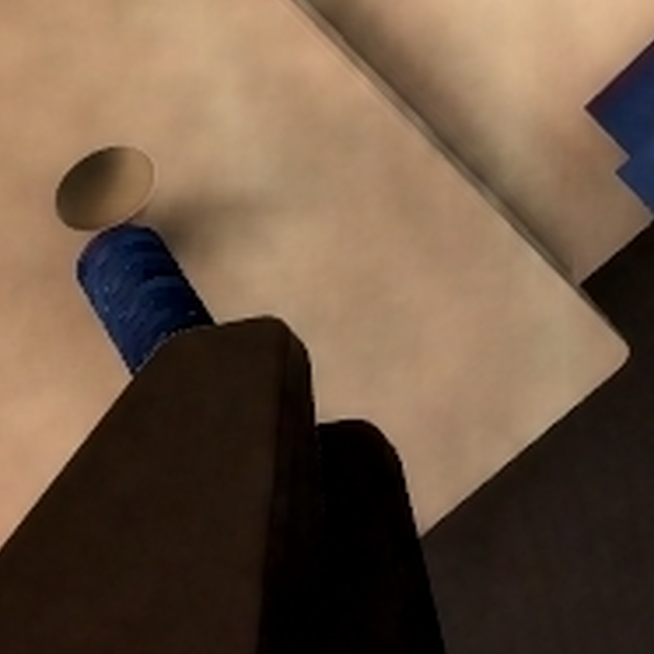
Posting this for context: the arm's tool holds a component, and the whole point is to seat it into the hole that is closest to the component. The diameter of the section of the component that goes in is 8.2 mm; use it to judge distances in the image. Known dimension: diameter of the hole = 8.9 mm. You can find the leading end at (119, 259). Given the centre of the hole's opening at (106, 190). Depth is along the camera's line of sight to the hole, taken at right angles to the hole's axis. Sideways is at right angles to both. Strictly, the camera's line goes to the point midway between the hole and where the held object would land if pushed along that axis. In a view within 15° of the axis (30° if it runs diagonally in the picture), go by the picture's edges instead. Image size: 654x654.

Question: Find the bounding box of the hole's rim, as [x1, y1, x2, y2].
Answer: [57, 148, 154, 231]
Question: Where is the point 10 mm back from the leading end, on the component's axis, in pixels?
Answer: (160, 328)
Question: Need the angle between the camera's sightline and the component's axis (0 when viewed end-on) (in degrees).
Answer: 41°
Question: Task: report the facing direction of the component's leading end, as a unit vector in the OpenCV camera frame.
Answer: [-0.36, -0.49, 0.80]
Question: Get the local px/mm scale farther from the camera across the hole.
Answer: 8.1
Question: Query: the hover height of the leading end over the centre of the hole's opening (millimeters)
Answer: 2.0 mm
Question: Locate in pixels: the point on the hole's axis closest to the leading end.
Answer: (114, 204)
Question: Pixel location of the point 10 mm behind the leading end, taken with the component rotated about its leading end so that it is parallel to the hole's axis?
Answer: (165, 336)
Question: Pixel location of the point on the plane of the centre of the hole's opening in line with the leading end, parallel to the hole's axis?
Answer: (111, 245)
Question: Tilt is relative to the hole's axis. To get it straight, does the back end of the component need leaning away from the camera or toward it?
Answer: Away from the camera
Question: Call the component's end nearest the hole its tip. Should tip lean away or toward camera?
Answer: toward
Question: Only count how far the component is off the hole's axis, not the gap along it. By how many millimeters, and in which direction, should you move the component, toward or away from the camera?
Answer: 6.3 mm toward the camera
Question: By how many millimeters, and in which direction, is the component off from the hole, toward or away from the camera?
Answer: 6.3 mm away from the camera
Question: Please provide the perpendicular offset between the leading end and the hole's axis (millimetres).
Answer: 6.6 mm
